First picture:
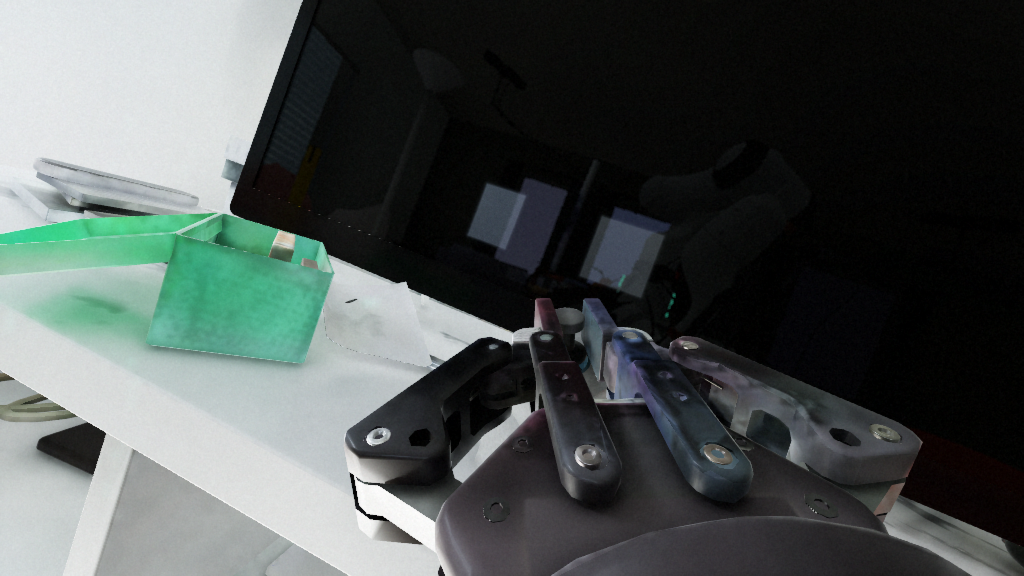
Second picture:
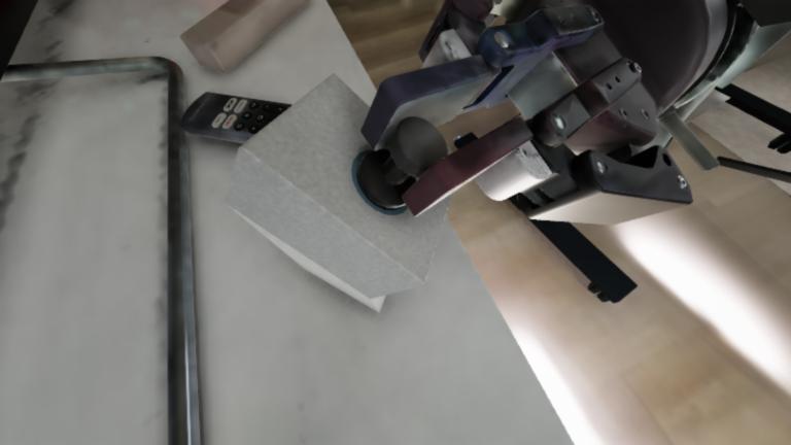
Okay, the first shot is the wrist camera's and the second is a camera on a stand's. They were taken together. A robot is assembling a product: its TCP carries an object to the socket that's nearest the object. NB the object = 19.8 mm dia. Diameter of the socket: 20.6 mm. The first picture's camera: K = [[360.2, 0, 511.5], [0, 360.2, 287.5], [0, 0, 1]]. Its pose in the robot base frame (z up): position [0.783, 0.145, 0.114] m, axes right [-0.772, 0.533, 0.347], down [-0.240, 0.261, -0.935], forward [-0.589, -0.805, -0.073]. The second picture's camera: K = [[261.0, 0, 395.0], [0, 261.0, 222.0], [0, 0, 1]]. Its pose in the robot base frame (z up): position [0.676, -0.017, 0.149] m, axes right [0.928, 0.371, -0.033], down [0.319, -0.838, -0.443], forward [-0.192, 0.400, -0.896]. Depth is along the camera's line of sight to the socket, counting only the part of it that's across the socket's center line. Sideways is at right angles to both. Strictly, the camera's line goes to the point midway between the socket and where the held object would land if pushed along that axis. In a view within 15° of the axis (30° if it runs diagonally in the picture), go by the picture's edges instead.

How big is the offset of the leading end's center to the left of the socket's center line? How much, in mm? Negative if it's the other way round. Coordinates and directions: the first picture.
0

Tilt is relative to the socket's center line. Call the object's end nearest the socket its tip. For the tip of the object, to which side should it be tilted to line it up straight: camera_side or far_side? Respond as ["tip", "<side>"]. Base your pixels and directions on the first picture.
["tip", "far_side"]

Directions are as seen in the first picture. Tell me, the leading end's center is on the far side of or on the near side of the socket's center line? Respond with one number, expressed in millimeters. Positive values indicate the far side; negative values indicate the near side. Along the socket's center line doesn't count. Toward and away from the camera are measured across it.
0
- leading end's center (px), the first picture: [565, 354]
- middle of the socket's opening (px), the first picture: [566, 357]
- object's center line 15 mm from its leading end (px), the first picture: [566, 328]
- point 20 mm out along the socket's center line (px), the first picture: [567, 326]
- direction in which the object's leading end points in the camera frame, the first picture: [0.03, 0.90, 0.44]
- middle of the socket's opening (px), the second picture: [384, 181]
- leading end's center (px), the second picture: [386, 180]
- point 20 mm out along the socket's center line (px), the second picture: [424, 147]
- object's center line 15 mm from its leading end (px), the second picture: [410, 156]
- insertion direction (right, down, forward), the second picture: [-0.59, 0.35, 0.73]
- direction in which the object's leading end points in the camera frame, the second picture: [-0.47, 0.31, 0.82]
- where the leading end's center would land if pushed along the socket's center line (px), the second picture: [383, 182]
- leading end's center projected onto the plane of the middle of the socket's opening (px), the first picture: [565, 357]

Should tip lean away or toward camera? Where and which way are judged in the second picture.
toward

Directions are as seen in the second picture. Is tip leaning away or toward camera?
away

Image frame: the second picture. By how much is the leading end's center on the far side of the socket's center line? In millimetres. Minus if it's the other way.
0
